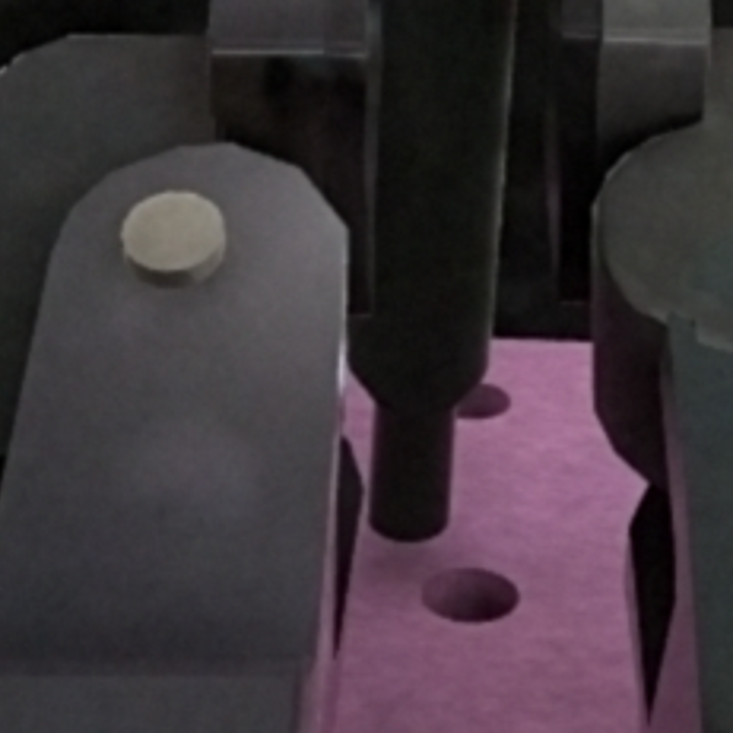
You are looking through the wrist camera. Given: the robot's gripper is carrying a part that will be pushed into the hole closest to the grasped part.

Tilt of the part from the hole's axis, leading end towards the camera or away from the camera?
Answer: Away
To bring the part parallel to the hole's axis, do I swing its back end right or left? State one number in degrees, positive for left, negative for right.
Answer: 1
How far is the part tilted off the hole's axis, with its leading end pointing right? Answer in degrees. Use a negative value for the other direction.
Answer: -1
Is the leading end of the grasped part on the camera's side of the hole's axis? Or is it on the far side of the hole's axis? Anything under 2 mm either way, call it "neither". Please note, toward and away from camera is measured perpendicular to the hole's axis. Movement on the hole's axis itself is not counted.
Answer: Far side
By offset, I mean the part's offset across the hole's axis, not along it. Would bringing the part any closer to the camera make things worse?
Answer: No
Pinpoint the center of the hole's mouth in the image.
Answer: (470, 594)
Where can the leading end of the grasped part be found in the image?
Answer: (408, 516)
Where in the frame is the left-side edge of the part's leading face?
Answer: (366, 514)
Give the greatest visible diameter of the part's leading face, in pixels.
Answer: 83 px
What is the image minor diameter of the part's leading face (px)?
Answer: 51 px
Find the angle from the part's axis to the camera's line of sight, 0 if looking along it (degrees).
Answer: 54°
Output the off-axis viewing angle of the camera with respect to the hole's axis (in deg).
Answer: 57°
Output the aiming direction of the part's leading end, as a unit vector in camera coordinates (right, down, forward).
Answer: [-0.08, 0.93, 0.35]
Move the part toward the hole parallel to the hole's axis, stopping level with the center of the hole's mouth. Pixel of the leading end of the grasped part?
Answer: (405, 567)
